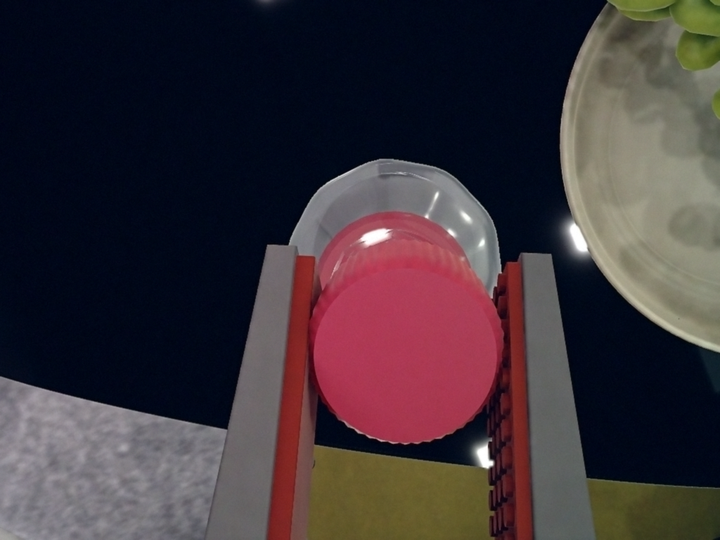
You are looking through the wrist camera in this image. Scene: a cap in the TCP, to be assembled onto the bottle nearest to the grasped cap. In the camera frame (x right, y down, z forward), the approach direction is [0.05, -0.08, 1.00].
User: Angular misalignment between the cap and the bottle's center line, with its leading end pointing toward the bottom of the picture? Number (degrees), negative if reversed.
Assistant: -7
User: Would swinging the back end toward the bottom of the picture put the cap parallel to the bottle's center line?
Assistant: no
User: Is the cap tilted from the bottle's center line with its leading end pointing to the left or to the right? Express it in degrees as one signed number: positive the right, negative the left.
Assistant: 0
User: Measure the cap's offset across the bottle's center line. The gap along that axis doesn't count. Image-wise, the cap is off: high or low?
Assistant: Low
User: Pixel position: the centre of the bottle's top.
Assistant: [393, 302]
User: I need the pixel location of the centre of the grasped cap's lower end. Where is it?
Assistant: [404, 327]
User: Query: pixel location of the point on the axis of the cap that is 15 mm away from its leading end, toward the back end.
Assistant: [404, 355]
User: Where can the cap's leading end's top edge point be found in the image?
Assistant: [404, 238]
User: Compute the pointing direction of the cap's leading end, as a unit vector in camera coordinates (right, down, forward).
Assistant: [0.06, -0.20, 0.98]
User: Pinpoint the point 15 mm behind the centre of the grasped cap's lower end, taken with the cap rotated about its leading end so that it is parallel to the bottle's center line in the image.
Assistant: [405, 343]
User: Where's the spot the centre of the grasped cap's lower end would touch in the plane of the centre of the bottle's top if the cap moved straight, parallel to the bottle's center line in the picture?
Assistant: [403, 324]
